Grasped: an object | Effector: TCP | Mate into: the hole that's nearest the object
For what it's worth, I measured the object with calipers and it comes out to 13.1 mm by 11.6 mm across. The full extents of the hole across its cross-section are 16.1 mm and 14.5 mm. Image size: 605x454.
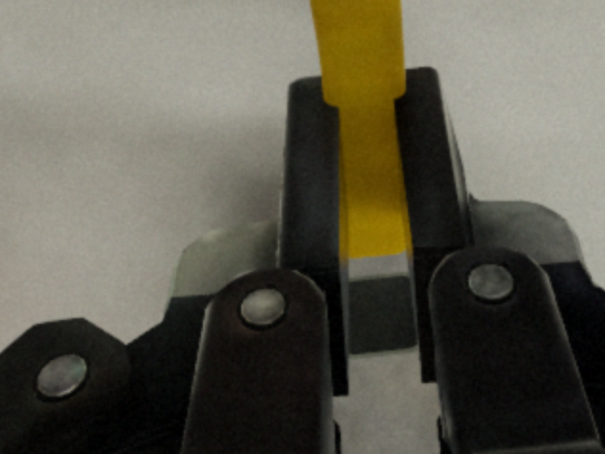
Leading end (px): (374, 234)
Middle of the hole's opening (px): (378, 313)
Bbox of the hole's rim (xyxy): [336, 274, 425, 356]
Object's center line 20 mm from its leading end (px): (366, 137)
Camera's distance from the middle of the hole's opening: 17.5 cm

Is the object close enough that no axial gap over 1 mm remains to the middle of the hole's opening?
No
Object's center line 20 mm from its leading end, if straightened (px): (368, 132)
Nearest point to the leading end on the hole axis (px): (371, 206)
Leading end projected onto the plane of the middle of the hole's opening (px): (381, 342)

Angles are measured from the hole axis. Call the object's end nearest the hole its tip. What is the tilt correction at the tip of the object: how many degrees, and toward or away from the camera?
3° toward the camera

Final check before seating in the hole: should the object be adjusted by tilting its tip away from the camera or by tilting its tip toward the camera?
It should be adjusted by tilting its tip 3° toward the camera.

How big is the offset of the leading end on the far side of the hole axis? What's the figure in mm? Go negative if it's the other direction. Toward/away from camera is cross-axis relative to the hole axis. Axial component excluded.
-6

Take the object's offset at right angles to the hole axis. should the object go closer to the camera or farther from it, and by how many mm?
farther from the camera, 6 mm

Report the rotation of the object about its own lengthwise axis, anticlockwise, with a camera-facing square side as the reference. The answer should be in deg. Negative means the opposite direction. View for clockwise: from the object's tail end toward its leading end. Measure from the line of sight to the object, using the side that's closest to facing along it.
-2

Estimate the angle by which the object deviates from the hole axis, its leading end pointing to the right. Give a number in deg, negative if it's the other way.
+1
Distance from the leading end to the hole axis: 6 mm
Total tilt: 3°
